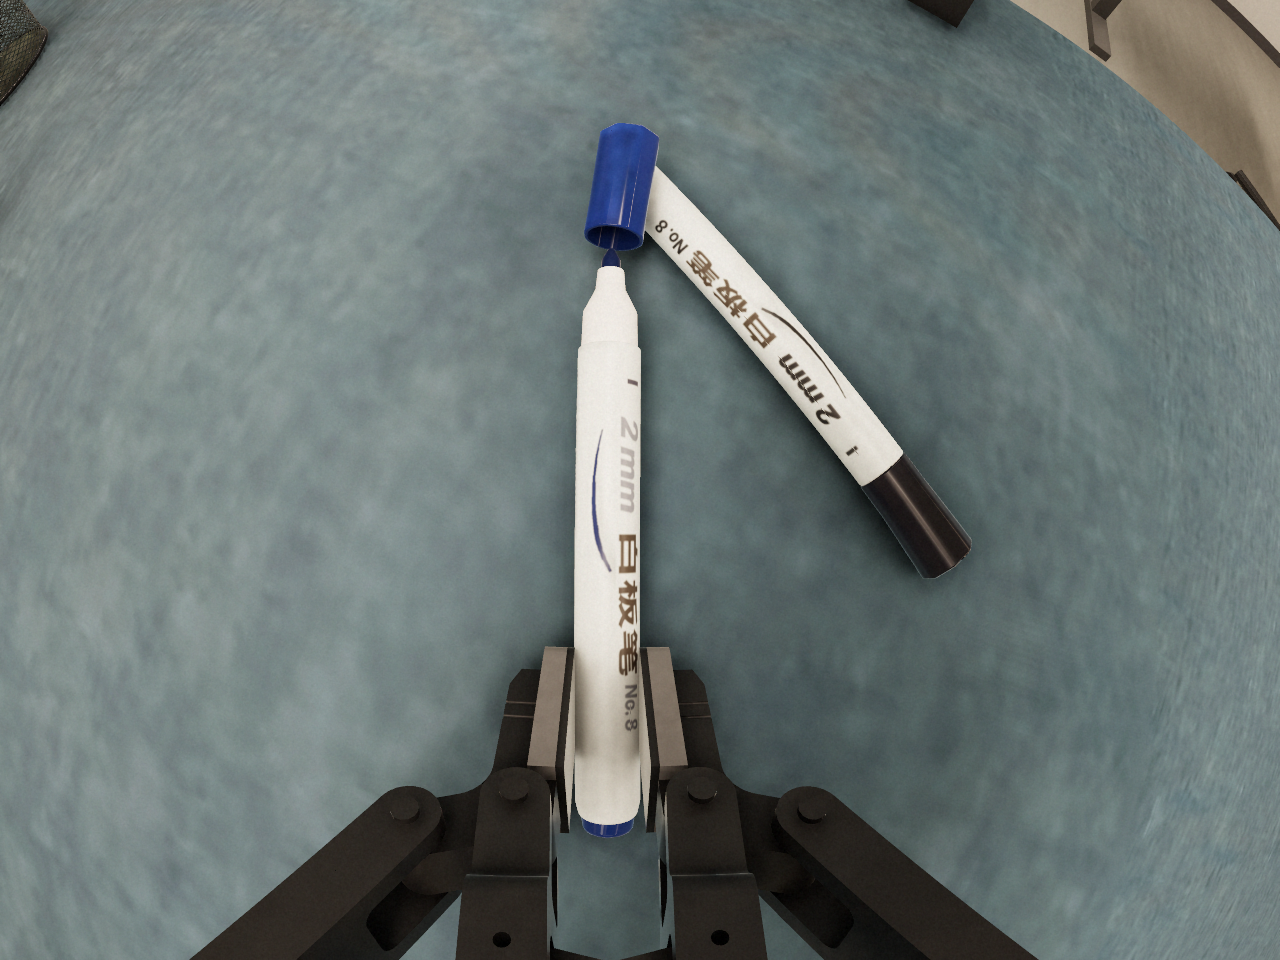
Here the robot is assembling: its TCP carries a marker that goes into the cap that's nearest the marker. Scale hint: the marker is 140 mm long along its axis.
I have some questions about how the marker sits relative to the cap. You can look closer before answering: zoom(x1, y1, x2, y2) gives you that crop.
zoom(510, 190, 700, 380)
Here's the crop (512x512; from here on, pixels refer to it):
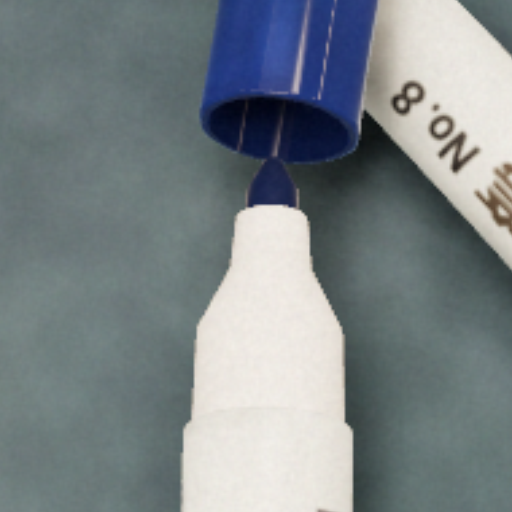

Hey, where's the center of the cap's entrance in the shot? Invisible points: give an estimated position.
x=278, y=130

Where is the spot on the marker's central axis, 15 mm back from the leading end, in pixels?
x=269, y=312

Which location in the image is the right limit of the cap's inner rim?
x=349, y=141

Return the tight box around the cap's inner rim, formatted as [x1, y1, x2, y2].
[208, 97, 349, 161]

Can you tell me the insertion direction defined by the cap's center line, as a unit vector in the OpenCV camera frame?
[0.13, -0.99, 0.07]

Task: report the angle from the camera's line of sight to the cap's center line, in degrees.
64.0

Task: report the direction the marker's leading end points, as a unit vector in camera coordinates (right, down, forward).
[0.00, -1.00, 0.08]

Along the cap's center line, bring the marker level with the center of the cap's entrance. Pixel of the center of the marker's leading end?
x=277, y=131

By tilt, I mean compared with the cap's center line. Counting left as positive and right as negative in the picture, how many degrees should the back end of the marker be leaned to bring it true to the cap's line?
6.9°

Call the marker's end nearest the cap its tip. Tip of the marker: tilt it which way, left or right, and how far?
6.9° to the right

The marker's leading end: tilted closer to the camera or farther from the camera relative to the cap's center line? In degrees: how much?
1.3° farther
